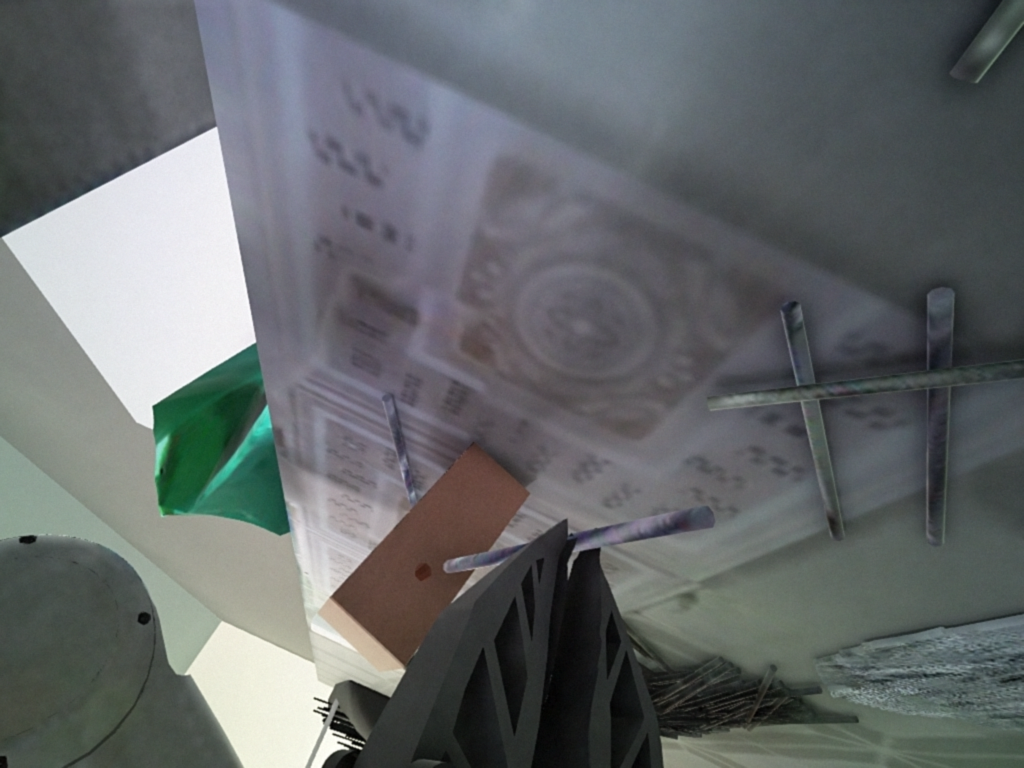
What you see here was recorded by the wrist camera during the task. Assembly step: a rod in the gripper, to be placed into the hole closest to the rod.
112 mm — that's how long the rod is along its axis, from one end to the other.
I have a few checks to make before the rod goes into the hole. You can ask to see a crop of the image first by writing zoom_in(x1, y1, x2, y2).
zoom_in(390, 520, 510, 640)
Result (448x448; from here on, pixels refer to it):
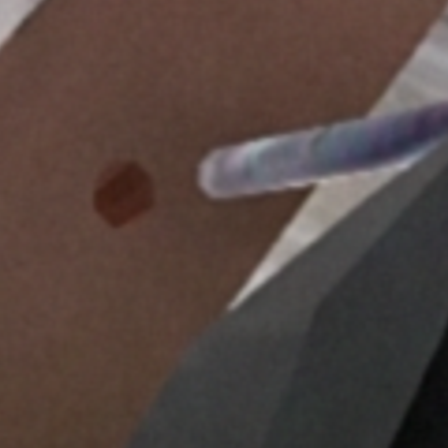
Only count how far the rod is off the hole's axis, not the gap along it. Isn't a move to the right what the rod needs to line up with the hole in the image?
No
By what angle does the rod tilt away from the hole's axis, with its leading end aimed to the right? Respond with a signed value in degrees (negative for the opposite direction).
-11
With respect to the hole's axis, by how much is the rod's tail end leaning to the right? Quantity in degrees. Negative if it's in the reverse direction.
11
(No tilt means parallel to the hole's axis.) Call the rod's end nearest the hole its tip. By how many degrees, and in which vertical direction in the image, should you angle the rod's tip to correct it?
5° down
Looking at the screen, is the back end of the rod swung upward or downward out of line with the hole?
downward
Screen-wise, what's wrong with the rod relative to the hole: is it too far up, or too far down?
It's too far down on the screen.
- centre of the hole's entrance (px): x=123, y=193
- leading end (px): x=219, y=174
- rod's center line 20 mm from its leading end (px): x=321, y=154
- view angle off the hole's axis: 18 deg
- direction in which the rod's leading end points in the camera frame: [-0.57, 0.37, 0.73]
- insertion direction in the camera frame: [-0.41, 0.49, 0.77]
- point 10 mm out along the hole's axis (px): x=149, y=175
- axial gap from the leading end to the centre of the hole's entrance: 21 mm
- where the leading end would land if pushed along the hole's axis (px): x=158, y=213
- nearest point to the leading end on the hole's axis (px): x=181, y=152
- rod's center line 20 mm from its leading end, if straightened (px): x=286, y=130
